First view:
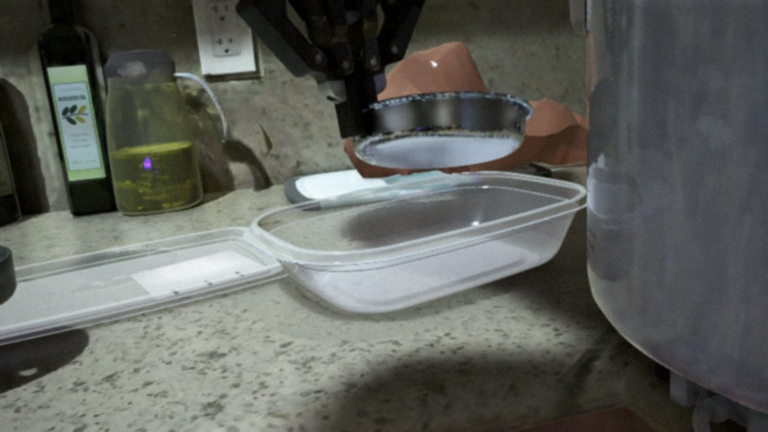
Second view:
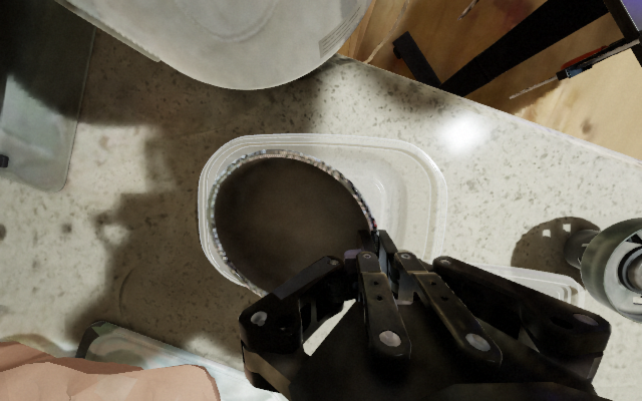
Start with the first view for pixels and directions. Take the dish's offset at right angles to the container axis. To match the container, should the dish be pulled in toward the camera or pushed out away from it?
Pulled in
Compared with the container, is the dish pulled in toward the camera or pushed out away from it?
Pushed out
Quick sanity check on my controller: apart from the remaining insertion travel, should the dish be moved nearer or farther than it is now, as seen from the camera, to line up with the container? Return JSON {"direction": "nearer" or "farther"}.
{"direction": "nearer"}
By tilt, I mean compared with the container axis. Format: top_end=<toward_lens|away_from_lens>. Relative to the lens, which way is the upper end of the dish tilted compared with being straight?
top_end=away_from_lens
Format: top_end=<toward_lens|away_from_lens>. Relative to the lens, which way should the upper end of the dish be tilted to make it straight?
top_end=toward_lens
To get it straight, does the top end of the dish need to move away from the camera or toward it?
Toward
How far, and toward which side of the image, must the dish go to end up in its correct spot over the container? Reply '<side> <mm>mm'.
left 13.6mm
